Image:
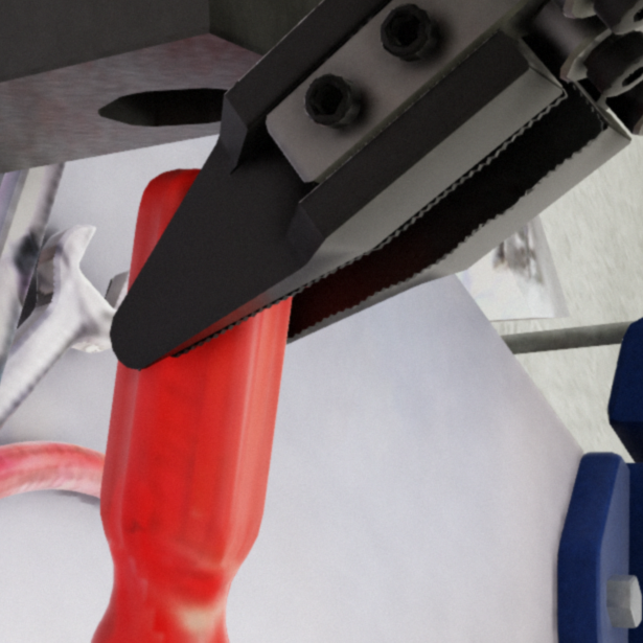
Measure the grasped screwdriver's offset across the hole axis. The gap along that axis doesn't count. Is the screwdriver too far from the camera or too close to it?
Too close to the camera, by 12.6 mm.
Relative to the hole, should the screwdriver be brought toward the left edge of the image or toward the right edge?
It should be brought toward the left edge.
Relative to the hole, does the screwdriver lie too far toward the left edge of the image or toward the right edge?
It lies too far toward the right edge.
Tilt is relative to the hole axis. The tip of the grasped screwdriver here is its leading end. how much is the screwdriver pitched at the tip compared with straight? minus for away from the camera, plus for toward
+6°
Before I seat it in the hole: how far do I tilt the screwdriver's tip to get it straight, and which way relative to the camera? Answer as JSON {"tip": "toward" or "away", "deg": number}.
{"tip": "away", "deg": 6}
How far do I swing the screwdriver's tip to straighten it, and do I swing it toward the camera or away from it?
6°, away from the camera
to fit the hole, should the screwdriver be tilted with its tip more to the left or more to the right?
left
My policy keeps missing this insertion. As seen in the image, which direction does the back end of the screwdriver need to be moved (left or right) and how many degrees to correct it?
Right, 11 degrees
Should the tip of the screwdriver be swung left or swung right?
It should be swung left.
